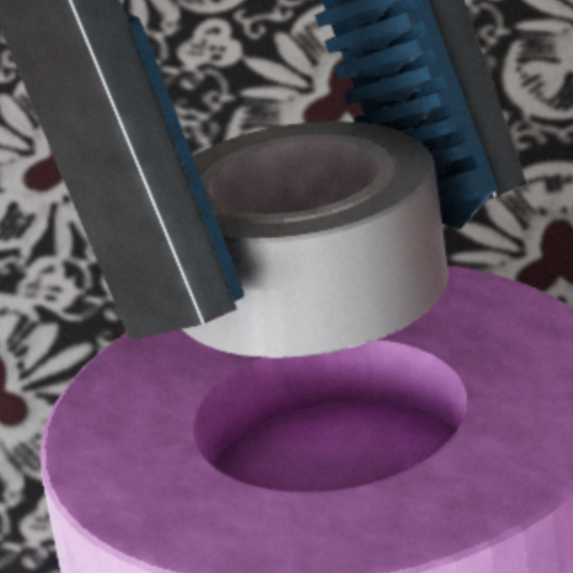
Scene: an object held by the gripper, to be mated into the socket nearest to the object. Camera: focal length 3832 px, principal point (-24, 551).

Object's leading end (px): (311, 294)
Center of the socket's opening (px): (329, 413)
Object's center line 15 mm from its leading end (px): (297, 200)
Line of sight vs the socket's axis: 57°
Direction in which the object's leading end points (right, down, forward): [0.17, 0.86, 0.48]
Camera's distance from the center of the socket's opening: 56.4 cm
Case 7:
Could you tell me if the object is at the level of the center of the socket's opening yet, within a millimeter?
No
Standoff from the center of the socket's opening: 19 mm
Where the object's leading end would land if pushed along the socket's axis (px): (327, 406)
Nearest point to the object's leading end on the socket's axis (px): (313, 301)
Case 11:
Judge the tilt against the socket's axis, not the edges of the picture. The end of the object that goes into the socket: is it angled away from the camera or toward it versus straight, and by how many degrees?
Toward the camera, 6°
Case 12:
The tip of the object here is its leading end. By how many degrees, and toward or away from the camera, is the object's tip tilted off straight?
6 degrees, toward the camera.
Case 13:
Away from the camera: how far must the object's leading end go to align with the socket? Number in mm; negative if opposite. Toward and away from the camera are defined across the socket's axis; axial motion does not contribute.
-2
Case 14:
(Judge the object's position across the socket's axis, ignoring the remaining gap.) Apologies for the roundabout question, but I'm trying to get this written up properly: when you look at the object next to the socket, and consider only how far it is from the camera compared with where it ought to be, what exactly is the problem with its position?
It's too far from the camera
